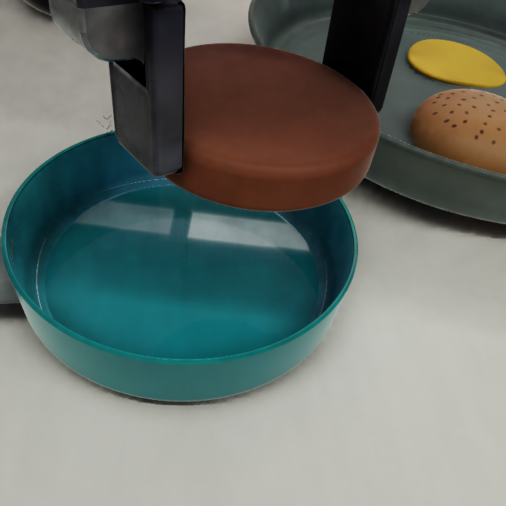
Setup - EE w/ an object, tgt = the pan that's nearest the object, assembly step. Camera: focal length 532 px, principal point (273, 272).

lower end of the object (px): (255, 139)
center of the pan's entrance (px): (189, 218)
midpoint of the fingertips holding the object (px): (257, 144)
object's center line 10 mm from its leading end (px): (259, 107)
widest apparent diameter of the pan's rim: 347 px
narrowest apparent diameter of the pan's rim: 231 px
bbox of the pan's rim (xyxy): [7, 126, 354, 357]
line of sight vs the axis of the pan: 49°
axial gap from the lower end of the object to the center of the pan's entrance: 35.2 mm
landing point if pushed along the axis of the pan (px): (242, 232)
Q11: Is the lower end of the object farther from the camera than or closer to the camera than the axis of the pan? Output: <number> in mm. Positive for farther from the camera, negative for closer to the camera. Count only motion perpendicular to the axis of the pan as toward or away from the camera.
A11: -4.4
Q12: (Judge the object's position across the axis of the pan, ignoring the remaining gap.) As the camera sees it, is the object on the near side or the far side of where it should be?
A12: the near side
